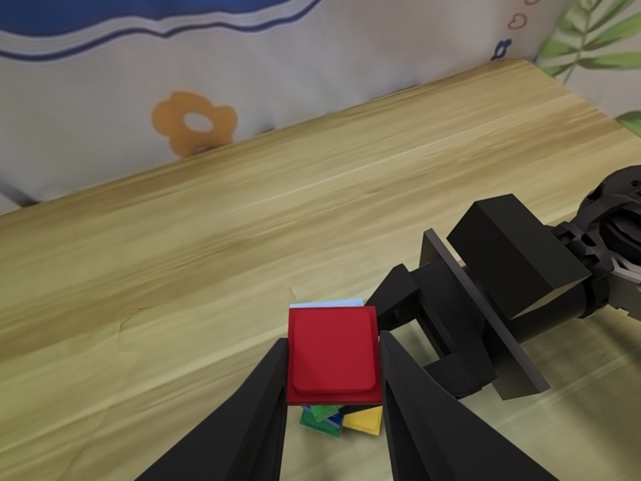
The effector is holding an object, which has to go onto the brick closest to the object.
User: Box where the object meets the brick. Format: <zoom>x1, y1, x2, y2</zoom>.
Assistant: <zoom>230, 240, 460, 470</zoom>
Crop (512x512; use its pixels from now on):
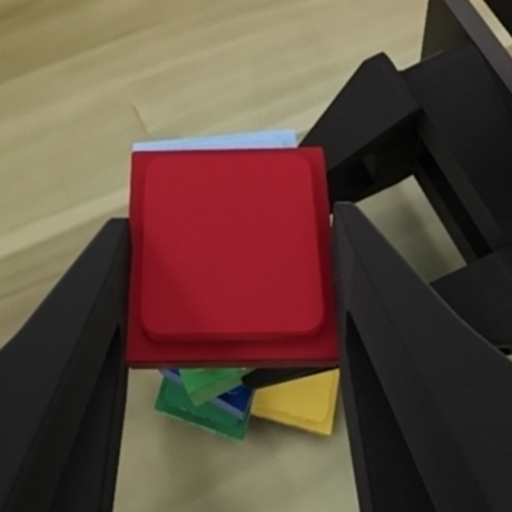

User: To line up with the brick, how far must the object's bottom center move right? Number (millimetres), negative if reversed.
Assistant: -0.9

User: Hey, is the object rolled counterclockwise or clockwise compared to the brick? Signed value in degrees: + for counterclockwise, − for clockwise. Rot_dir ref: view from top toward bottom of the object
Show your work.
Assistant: Across its bottom, its midline runs from (133, 262) to (326, 259)
Matched to the brick, that would run from (133, 269) to (325, 252)
So it's rolled about 4° clockwise
So: -4

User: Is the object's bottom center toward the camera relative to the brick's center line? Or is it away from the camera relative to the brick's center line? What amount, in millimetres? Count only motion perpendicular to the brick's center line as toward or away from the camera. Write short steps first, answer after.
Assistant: Bottom at (229, 261), brick at (220, 209)
Gap along the axis ≈ 4.2 mm
Pushed straight on, it lands at (230, 267)
Its miss has a component of 59.0 px toward the camera
Scale that way ≈ 5.86 px/mm
Offset = 59.0 / 5.86 = 10.1 mm
So: Toward, 10.1 mm

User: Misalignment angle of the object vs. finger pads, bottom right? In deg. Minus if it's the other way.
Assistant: 0

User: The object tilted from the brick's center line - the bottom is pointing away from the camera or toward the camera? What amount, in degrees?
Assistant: 0°

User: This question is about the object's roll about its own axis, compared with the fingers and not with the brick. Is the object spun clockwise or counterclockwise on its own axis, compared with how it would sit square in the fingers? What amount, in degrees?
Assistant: Counterclockwise, 1°
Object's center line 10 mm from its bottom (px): (229, 245)
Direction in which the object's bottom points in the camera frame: [0.03, 0.54, 0.84]
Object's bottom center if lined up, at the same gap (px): (219, 201)
